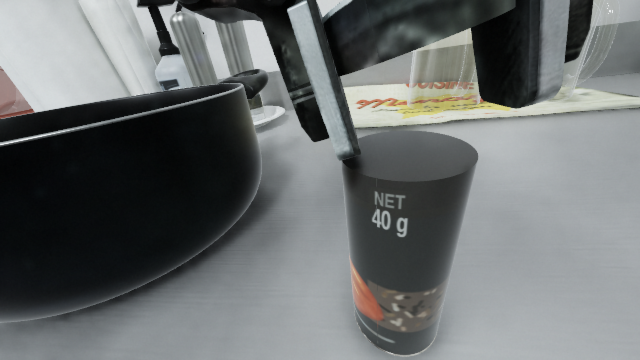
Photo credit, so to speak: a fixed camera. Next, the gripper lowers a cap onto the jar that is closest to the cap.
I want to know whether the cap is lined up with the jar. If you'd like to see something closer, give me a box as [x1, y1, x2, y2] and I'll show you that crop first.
[280, 0, 580, 300]
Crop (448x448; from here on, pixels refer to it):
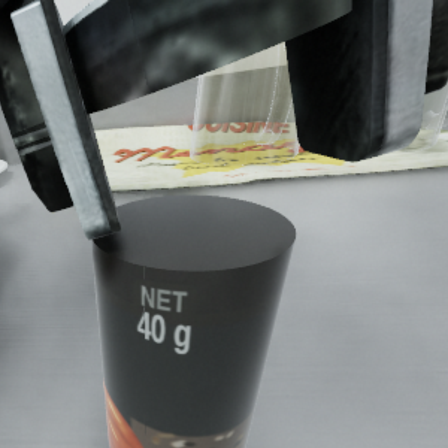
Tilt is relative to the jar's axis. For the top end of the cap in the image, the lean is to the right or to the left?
left
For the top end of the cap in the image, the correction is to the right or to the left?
right
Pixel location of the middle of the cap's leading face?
[195, 69]
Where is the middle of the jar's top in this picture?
[183, 224]
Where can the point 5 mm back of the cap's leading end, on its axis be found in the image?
[189, 36]
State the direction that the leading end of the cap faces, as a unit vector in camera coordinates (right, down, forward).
[0.35, 0.84, 0.41]
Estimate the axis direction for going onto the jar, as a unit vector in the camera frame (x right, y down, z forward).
[0.13, 0.87, 0.48]
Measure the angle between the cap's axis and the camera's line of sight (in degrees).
88°
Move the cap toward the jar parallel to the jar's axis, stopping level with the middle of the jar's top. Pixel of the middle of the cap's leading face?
[185, 224]
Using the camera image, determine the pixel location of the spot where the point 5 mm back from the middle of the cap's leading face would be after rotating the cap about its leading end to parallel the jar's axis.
[197, 34]
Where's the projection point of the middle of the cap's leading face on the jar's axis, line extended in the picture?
[192, 69]
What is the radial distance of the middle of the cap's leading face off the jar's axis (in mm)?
0.7 mm
